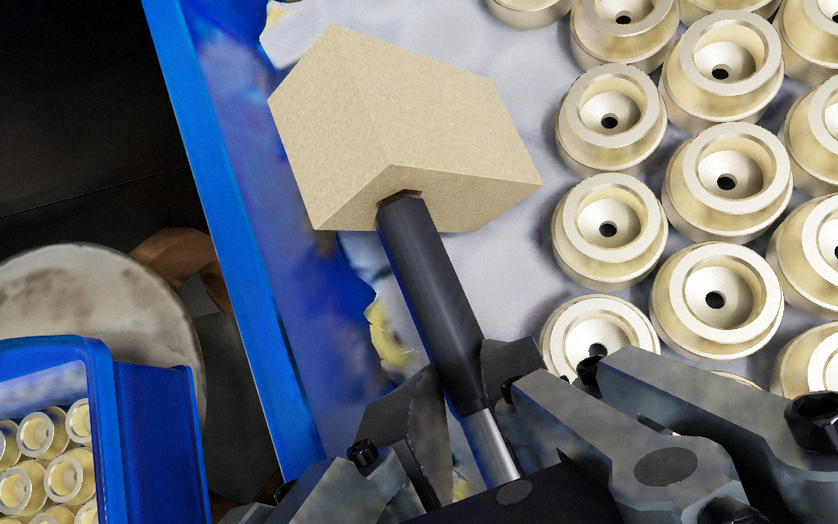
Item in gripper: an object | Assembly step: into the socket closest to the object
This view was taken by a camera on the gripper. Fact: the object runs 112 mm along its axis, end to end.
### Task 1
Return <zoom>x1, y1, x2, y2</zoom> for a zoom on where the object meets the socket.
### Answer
<zoom>300, 130, 560, 390</zoom>
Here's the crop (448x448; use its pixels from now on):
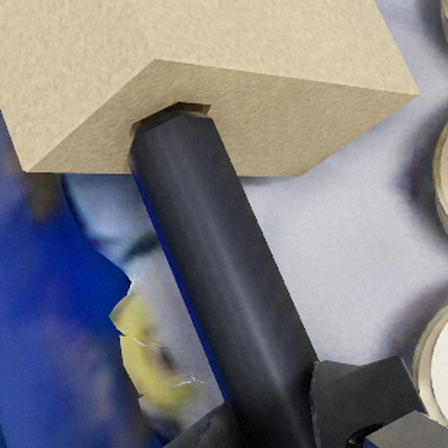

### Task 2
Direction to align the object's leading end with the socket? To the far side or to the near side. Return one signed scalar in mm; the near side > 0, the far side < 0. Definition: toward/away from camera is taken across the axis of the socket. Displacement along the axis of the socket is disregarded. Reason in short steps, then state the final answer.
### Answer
Leading end at (164, 129), socket at (167, 126)
Gap along the axis ≈ 1.2 mm
Pushed straight in, it lands at (162, 123)
Its miss has a component of 4.1 px to the near side
Scale that way ≈ 2.18 px/mm
Offset = 4.1 / 2.18 = 1.9 mm
So: -1.9

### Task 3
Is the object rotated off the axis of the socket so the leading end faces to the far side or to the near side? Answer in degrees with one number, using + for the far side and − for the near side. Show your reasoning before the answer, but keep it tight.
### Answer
Leading end at (164, 129)
50 mm back along its center line: (275, 391)
If it were straight, that would be at (273, 392)
The difference has a component of 0.3 px to the near side
At about 0.75 px/mm, that's 0.3 / 0.75 = 0.4 mm
Its tail end leans asin(0.4 / 50) = 0° that way
So: 0

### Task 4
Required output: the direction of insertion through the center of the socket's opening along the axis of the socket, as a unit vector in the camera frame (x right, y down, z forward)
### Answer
[-0.37, -0.89, 0.29]

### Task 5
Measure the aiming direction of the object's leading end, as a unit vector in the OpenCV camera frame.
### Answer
[-0.37, -0.88, 0.30]

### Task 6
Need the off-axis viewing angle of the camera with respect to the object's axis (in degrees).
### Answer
67

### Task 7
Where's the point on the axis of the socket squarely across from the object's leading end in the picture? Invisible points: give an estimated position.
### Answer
(169, 132)
